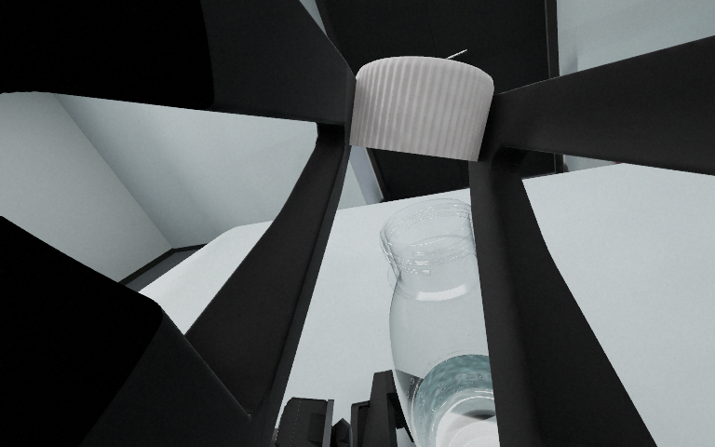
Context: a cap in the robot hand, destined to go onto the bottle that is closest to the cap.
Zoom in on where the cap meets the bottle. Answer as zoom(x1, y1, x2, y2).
zoom(310, 0, 570, 260)
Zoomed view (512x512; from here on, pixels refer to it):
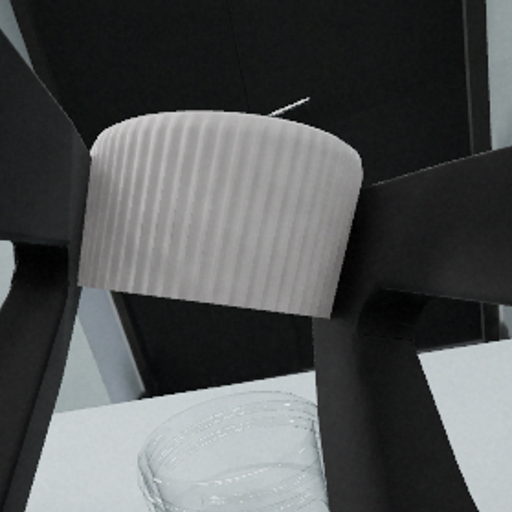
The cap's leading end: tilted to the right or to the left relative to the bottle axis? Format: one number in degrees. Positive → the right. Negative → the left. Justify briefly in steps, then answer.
Leading end at [197, 301]
10 mm back along its center line: [211, 217]
If it were straight, that would be at [174, 221]
The difference has a component of 37.9 px to the right
At about 8.66 px/mm, that's 37.9 / 8.66 = 4.4 mm
Its top leans asin(4.4 / 10) = 26° that way, so its leading end points to the left
Answer: -26
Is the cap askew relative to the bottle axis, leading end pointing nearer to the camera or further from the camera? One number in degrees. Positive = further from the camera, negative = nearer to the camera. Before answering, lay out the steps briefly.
If it were straight, the cap would be seen about 77° from end-on
It's seen about 90° from end-on
Its top leans 90 - 77 = 13° further from the camera, so its leading end points nearer to the camera
Answer: -13
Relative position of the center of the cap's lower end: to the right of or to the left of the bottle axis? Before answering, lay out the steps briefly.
Leading end at [197, 301], bottle at [224, 432]
Gap along the axis ≈ 20.6 mm
Pushed straight on, it lands at [235, 438]
Its miss has a component of 9.3 px to the right
Scale that way ≈ 7.05 px/mm
Offset = 9.3 / 7.05 = 1.3 mm
Answer: right
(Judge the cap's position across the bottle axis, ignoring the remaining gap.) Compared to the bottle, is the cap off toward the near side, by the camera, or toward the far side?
Toward the near side, 2.8 mm.
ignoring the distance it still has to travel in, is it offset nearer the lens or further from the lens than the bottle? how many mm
nearer the lens, 2.8 mm
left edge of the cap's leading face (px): [77, 285]
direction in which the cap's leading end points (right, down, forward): [-0.12, 0.95, 0.28]
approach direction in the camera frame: [0.35, 0.85, 0.40]
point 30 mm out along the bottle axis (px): [165, 228]
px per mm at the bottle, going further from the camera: 3.1
